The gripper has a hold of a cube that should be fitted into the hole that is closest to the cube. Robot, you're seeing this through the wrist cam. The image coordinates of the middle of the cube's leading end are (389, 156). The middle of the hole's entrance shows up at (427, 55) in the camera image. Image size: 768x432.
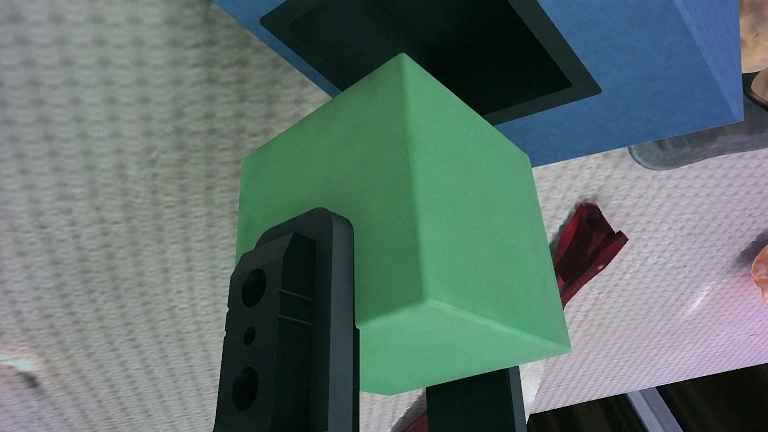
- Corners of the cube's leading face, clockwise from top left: (239, 158), (402, 49), (532, 155), (380, 224)
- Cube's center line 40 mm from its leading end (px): (401, 316)
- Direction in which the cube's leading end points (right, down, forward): [-0.06, -0.88, 0.47]
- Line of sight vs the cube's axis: 55.8 degrees
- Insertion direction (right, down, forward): [0.23, -0.88, 0.42]
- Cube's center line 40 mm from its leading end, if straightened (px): (347, 314)
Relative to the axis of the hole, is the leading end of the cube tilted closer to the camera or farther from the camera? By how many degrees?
Farther, 5.0 degrees
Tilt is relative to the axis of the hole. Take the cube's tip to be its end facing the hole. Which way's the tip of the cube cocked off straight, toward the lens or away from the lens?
Away
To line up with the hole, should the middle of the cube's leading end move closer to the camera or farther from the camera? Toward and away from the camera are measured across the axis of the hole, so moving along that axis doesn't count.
Closer
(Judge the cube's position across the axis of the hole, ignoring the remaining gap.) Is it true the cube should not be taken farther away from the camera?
Yes
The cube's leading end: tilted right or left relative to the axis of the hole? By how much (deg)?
Left, 16.0 degrees
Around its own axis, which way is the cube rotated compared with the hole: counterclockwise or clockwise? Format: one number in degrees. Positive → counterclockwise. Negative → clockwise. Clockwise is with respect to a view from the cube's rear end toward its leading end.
-1.4
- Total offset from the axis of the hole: 10.2 mm
